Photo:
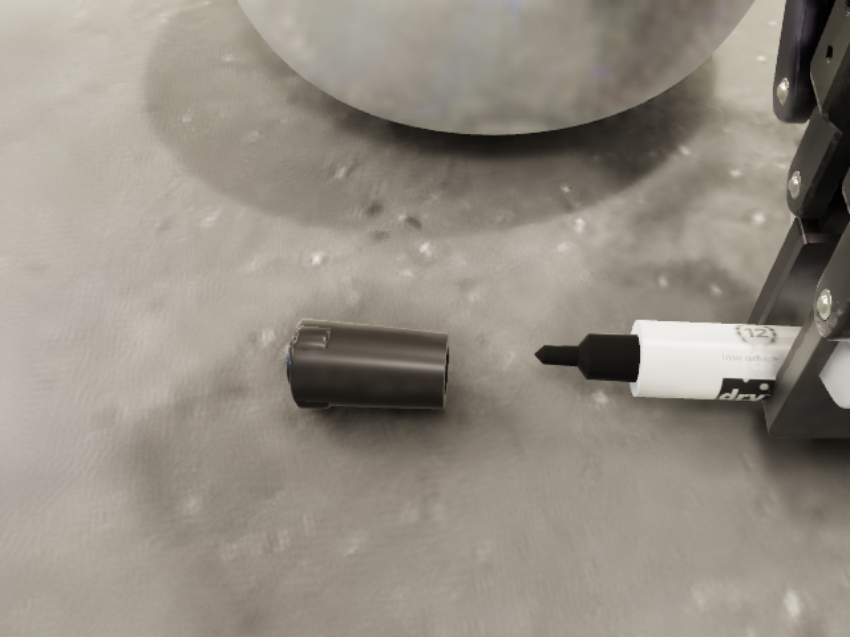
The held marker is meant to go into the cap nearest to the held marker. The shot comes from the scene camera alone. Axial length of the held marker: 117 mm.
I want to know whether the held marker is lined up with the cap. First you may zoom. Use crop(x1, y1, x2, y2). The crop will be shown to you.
crop(330, 180, 670, 520)
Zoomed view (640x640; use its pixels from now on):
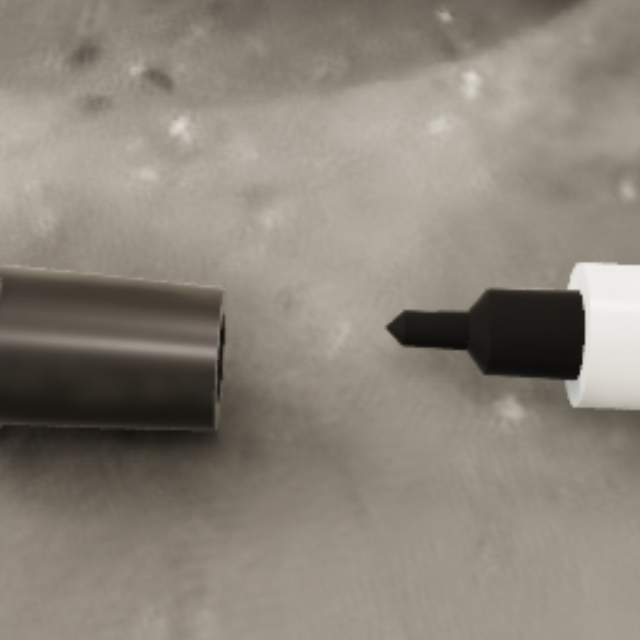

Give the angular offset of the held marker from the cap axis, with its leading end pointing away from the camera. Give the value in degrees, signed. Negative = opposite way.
-2.8

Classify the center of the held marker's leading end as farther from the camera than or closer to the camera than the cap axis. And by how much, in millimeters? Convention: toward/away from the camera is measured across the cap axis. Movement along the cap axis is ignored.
Hard to tell from this view: somewhere between 17.0 mm closer and 4.0 mm farther. A closer look or another angle would help.

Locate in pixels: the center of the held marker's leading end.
[384, 327]

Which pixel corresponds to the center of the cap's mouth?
[220, 358]

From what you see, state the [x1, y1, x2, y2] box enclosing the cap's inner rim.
[216, 312, 224, 406]

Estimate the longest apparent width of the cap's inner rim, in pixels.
95

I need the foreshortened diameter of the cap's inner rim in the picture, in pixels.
5

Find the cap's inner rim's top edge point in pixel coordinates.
[223, 311]

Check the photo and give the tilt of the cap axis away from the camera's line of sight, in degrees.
86.8

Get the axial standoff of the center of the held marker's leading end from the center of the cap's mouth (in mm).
18.0

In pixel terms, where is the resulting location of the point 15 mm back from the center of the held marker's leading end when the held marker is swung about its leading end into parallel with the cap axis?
[522, 336]

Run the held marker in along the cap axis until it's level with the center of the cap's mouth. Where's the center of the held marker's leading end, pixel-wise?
[221, 316]

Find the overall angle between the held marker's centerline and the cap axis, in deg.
3.2
